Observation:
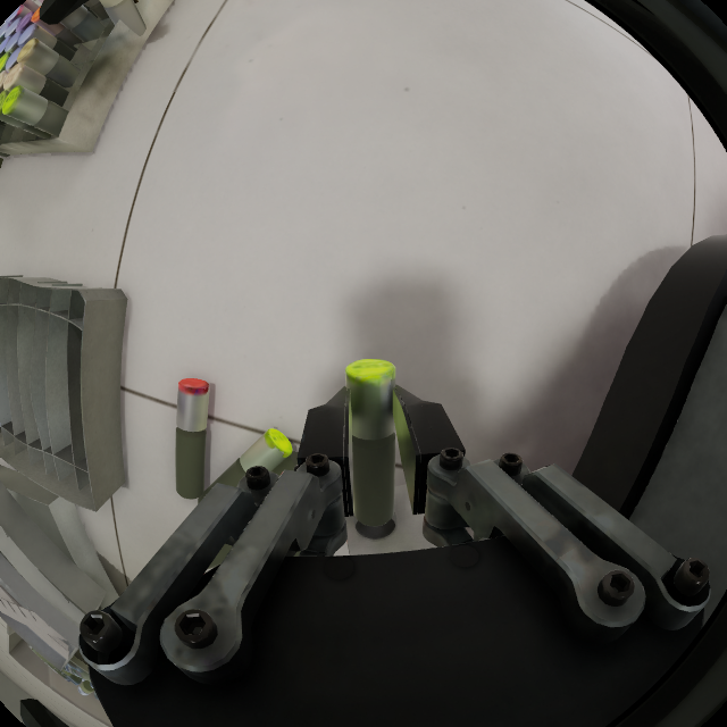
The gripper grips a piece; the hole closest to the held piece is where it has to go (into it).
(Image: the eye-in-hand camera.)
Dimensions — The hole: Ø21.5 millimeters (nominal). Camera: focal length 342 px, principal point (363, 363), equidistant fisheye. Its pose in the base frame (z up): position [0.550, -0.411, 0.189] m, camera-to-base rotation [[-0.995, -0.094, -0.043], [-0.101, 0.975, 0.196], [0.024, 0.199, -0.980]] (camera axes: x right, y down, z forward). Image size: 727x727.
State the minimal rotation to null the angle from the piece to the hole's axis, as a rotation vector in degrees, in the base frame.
[-17, -2, 1]
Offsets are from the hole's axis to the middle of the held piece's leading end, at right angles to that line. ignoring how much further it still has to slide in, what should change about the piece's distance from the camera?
make it closer
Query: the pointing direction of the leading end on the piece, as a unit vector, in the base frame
[-0.14, 0.98, -0.15]
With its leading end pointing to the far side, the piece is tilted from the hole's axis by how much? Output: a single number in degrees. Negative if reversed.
-17
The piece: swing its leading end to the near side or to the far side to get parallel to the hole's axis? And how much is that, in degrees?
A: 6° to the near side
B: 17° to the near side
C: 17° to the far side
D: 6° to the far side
C
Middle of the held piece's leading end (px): (374, 513)
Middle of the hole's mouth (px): (375, 520)
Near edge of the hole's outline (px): (376, 539)
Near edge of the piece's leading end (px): (374, 527)
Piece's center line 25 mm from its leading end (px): (373, 475)
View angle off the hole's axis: 27°
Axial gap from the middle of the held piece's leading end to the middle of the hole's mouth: 4 mm
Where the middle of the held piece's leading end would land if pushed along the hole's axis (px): (374, 517)
